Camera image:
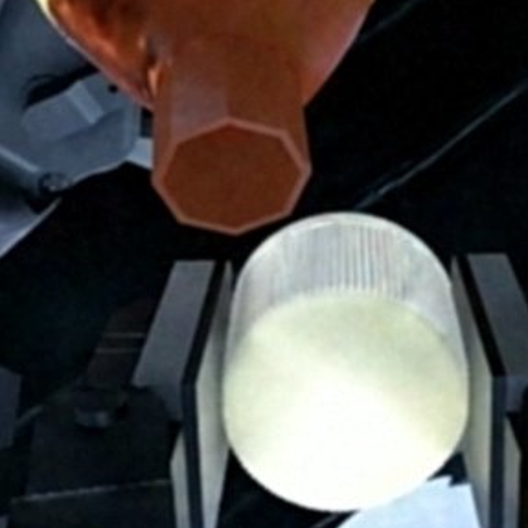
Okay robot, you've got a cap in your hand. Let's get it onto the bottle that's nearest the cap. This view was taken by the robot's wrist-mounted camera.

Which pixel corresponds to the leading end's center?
[345, 315]

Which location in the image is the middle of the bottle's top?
[232, 178]

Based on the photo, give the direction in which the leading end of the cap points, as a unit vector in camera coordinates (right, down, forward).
[-0.04, -0.28, 0.96]

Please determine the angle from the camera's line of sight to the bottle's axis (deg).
42

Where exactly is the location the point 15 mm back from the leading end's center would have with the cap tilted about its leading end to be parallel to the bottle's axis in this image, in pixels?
[358, 403]

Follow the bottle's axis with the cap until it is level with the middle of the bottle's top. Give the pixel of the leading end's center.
[324, 172]

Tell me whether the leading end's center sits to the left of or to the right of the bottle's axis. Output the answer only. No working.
right

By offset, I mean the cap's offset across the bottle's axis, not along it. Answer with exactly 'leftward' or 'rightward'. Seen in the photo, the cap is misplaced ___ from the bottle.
rightward

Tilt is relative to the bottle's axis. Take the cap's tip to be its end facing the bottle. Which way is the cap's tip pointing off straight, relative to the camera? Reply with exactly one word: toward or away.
away

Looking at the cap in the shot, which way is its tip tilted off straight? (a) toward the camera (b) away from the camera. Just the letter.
b

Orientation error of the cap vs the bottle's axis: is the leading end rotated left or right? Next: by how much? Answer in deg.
4° right

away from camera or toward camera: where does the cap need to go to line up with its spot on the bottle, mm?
toward camera, 0.7 mm

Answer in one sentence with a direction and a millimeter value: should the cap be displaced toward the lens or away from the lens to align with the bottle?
It should be displaced 0.7 mm toward the lens.
